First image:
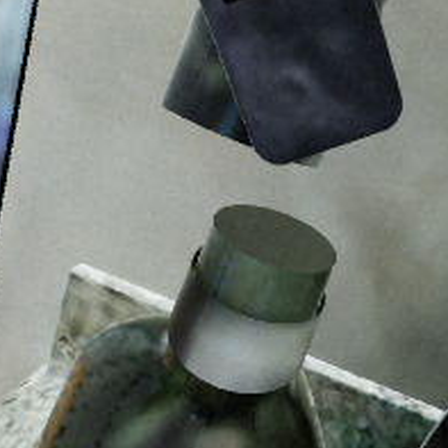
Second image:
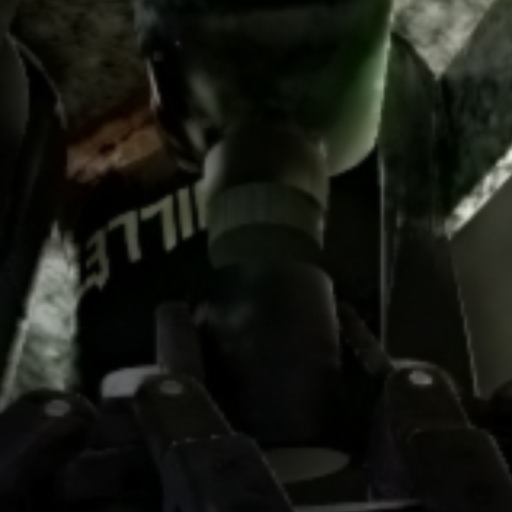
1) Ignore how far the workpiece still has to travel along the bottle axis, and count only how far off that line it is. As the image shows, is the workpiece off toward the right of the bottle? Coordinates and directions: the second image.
No
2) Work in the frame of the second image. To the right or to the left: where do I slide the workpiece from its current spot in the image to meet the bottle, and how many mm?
To the right, 1 mm
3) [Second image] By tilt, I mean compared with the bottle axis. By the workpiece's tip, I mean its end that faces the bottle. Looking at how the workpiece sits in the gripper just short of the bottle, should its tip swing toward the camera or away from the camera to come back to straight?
Its tip should swing 4° away from the camera.
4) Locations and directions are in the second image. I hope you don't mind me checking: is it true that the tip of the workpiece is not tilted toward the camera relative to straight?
No
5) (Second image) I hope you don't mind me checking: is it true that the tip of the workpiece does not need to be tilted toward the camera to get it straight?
Yes
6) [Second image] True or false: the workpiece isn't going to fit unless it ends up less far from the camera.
False
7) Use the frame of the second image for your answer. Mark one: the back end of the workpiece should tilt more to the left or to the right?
left
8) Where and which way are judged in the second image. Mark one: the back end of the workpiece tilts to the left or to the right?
right
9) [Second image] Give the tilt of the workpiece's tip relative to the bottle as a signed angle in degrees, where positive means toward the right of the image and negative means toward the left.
-7°
